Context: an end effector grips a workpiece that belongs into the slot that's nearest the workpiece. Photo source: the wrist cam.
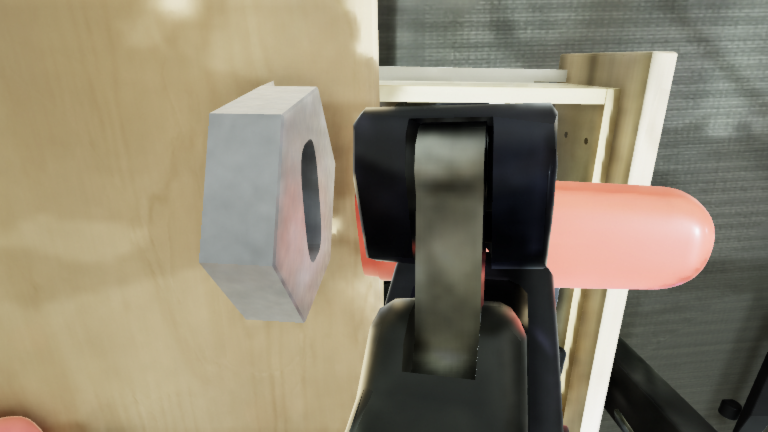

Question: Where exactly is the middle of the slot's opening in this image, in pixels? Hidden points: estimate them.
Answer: (312, 202)

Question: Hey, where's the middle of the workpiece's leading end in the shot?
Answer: (364, 228)

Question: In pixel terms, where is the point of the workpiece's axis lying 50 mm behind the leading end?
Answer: (495, 233)

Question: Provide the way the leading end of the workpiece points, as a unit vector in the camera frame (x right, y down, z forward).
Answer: [-0.97, -0.03, 0.25]

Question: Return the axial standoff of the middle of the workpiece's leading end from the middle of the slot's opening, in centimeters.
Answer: 1.6 cm

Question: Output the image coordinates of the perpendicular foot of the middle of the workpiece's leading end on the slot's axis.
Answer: (356, 204)

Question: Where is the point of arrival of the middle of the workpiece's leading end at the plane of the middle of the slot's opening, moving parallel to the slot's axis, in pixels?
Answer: (325, 227)

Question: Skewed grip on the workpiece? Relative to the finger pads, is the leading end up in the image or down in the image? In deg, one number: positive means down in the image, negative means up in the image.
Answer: 0

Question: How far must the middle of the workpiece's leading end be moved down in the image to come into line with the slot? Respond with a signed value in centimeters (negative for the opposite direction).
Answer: -0.9

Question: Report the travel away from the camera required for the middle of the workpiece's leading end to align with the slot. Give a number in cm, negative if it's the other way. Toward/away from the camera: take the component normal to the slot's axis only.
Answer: -2.3

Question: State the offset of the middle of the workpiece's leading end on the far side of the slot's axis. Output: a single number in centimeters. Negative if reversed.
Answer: 2.3

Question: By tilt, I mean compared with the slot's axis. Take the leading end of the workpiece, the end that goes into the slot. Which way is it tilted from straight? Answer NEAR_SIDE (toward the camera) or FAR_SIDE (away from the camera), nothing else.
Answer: FAR_SIDE

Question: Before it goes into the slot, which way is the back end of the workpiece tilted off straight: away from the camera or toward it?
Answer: The back end is tilted 9° toward the camera.

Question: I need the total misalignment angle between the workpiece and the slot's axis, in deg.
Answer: 9°
